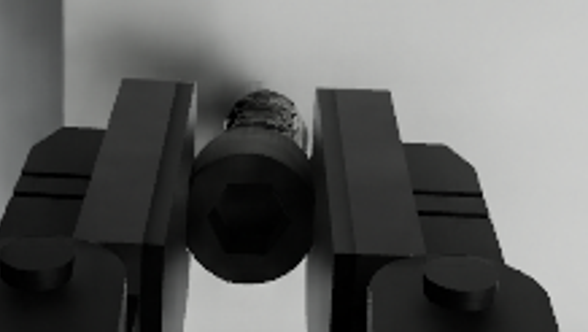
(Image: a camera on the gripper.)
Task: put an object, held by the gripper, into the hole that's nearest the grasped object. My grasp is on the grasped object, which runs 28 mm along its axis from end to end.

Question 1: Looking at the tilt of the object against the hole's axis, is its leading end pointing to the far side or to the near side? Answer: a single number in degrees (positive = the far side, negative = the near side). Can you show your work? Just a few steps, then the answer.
Leading end at (265, 126)
20 mm back along its center line: (253, 190)
If it were straight, that would be at (247, 230)
The difference has a component of 38.7 px to the near side
At about 9.3 px/mm, that's 38.7 / 9.3 = 4.2 mm
Its tail end leans asin(4.2 / 20) = 12° that way, so its leading end points to the far side
Answer: 12
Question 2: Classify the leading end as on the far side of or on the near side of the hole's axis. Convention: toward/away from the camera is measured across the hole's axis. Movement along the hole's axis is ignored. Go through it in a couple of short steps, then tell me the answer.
Leading end at (265, 126), hole at (264, 138)
Gap along the axis ≈ 1.1 mm
Pushed straight in, it lands at (266, 121)
Its miss has a component of 17.0 px to the near side
Scale that way ≈ 8.37 px/mm
Offset = 17.0 / 8.37 = 2.0 mm
Answer: near side
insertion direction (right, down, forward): [0.09, -0.33, 0.94]
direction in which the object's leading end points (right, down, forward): [0.06, -0.13, 0.99]
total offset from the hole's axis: 2.0 mm
